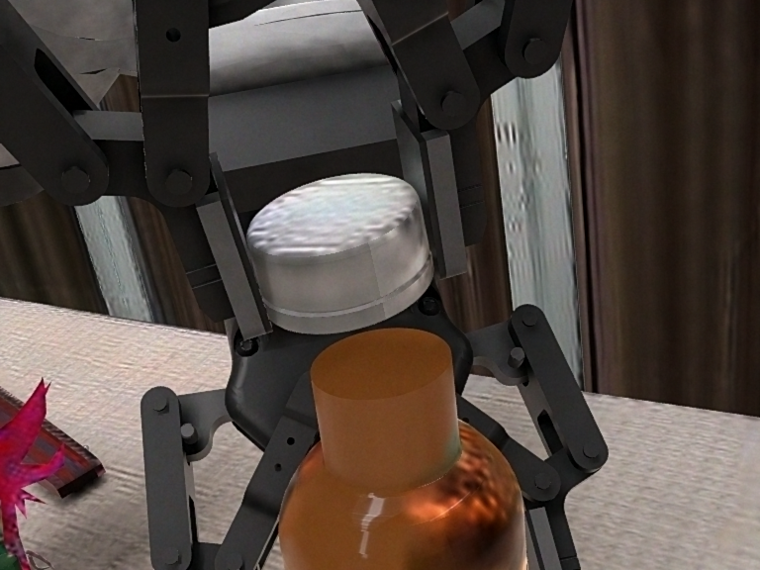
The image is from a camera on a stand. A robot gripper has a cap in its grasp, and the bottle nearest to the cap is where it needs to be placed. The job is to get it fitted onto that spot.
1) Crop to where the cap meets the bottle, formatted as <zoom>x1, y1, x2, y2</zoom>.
<zoom>240, 130, 600, 490</zoom>
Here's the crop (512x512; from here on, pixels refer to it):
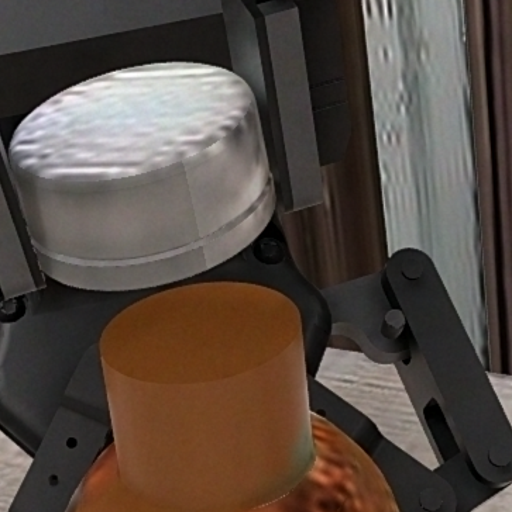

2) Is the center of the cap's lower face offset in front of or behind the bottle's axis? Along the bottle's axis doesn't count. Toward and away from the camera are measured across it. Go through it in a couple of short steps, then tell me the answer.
Lower end at x=153, y=219, bottle at x=199, y=329
Gap along the axis ≈ 20.0 mm
Pushed straight on, it lands at x=171, y=325
Its miss has a component of 8.7 px away from the viewer
Scale that way ≈ 2.85 px/mm
Offset = 8.7 / 2.85 = 3.1 mm
Answer: behind

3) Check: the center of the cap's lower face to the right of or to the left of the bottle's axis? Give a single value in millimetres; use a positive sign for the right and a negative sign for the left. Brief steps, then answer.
Lower end at x=153, y=219, bottle at x=199, y=329
Gap along the axis ≈ 20.0 mm
Pushed straight on, it lands at x=171, y=325
Its miss has a component of 26.8 px to the left
Scale that way ≈ 5.94 px/mm
Offset = 26.8 / 5.94 = 4.5 mm
Answer: -4.5

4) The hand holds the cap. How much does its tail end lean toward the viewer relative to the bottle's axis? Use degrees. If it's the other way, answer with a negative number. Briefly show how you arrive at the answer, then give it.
Lower end at x=153, y=219
10 mm back along its center line: x=139, y=166
If it were straight, that would be at x=143, y=163
The difference has a component of 2.3 px toward the viewer
At about 2.28 px/mm, that's 2.3 / 2.28 = 1.0 mm
Its tail end leans asin(1.0 / 10) = 6° that way, so its lower end points away from the viewer
Answer: 6

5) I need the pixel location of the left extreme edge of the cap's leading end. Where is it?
x=31, y=247

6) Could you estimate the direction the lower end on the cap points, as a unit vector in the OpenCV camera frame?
[0.20, 0.84, 0.50]

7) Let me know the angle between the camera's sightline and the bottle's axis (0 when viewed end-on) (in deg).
61°
